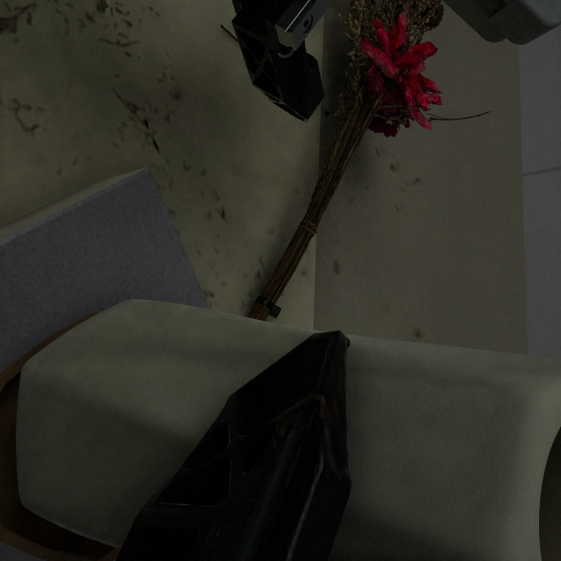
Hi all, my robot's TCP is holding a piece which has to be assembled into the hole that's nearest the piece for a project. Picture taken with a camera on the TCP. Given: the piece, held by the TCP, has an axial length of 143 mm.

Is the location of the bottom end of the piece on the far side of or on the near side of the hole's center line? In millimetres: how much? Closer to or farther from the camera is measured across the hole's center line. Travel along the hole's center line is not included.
near side, 5 mm

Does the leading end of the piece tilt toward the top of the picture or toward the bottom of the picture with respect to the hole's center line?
up

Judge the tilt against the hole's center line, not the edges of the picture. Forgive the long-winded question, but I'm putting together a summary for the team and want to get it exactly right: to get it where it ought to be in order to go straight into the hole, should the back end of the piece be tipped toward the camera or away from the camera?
Away

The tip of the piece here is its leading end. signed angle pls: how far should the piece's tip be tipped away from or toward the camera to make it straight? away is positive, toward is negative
-10°

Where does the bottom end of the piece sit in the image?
(126, 421)

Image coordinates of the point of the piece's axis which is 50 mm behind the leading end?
(220, 439)

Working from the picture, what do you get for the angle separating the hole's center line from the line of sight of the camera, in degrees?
37°

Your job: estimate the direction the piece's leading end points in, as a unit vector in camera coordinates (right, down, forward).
[-0.66, 0.07, 0.75]

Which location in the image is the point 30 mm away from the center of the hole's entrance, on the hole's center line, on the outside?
(158, 446)

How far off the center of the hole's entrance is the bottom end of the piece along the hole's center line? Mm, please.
19 mm

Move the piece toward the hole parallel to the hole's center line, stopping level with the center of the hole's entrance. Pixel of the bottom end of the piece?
(88, 418)
